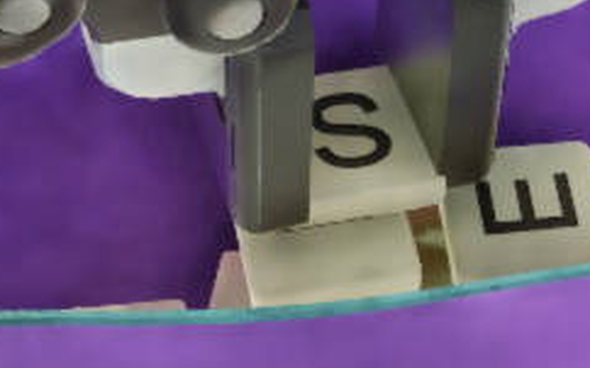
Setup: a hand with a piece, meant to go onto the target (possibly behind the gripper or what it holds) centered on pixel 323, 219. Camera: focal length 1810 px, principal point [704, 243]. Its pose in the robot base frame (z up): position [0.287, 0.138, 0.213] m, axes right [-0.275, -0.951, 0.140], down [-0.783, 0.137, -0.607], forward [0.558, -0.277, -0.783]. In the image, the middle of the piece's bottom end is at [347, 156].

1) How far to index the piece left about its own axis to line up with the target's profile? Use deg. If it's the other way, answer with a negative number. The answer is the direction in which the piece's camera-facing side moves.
1
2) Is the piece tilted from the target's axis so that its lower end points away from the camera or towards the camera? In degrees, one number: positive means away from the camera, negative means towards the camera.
0
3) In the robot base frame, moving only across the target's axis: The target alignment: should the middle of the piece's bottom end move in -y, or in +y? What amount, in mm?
3.9 mm +y
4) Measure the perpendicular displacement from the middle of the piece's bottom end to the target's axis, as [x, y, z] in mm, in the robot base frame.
[-6.8, 3.9, 0.0]
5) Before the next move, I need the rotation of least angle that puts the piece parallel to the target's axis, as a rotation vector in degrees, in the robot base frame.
[0, 0, 0]
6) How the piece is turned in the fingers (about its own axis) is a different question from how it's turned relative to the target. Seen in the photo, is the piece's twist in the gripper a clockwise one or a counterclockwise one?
It's a clockwise twist.
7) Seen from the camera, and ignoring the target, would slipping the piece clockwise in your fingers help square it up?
No
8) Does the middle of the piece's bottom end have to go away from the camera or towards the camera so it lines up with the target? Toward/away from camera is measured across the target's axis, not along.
Towards
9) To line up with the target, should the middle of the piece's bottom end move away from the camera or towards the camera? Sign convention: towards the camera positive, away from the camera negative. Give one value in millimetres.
7.2
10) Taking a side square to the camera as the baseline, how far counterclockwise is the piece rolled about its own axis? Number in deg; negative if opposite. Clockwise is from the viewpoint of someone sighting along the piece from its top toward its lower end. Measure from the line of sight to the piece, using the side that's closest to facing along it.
12
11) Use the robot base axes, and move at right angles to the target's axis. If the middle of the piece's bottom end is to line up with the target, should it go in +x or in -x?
-x
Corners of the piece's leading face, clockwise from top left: [249, 109], [409, 85], [448, 205], [281, 233]
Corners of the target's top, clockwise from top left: [225, 168], [389, 144], [424, 271], [253, 300]
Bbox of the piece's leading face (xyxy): [249, 85, 448, 233]
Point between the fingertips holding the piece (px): [345, 141]
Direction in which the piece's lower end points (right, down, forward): [-0.14, 0.61, 0.78]
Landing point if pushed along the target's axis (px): [348, 169]
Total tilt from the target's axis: 0°
